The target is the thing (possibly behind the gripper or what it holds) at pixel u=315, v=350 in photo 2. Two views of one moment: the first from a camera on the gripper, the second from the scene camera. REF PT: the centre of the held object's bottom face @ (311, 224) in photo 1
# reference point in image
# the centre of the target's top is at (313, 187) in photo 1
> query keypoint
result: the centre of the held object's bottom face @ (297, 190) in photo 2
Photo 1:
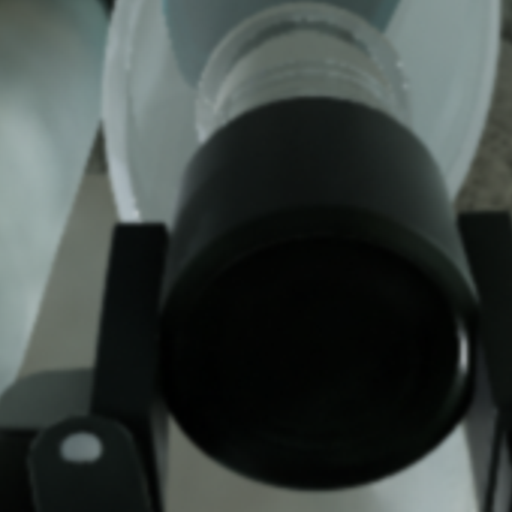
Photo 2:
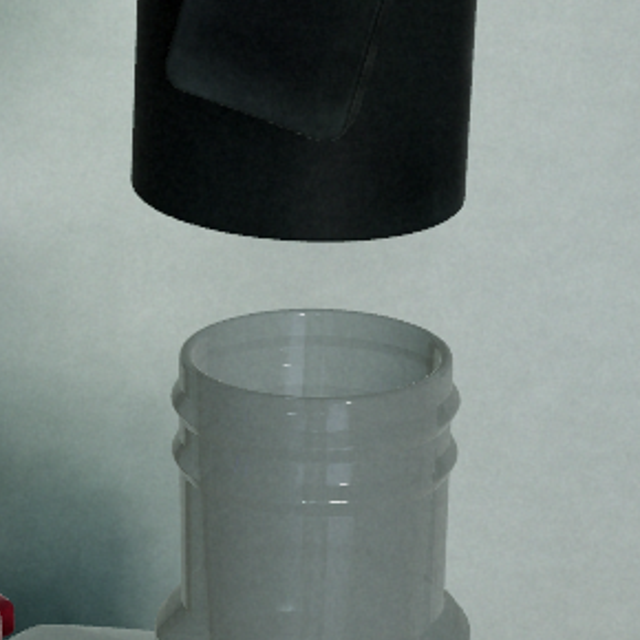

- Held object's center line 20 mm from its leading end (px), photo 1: (316, 286)
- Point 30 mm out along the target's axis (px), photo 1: (320, 263)
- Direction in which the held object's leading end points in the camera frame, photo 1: [-0.05, -0.28, 0.96]
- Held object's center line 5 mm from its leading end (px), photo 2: (299, 151)
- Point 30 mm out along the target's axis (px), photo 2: (318, 119)
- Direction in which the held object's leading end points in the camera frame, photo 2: [-0.03, 0.94, 0.33]
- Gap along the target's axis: 21 mm
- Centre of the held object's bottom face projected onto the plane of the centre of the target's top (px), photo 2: (295, 351)
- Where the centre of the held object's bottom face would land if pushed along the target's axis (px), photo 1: (307, 174)

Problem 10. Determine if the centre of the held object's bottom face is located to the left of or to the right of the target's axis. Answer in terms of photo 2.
Left

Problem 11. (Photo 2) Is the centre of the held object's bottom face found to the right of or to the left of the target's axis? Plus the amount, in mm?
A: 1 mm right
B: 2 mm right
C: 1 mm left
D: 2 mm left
D

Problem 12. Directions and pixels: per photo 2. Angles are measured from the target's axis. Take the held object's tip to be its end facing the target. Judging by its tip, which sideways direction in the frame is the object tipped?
Left

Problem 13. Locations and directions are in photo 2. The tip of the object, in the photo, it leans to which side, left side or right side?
left

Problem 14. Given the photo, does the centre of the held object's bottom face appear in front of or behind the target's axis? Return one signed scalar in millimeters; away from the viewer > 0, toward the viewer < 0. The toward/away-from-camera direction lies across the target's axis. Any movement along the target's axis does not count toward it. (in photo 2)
0

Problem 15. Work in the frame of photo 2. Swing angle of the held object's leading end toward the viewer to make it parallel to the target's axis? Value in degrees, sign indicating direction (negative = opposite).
+1
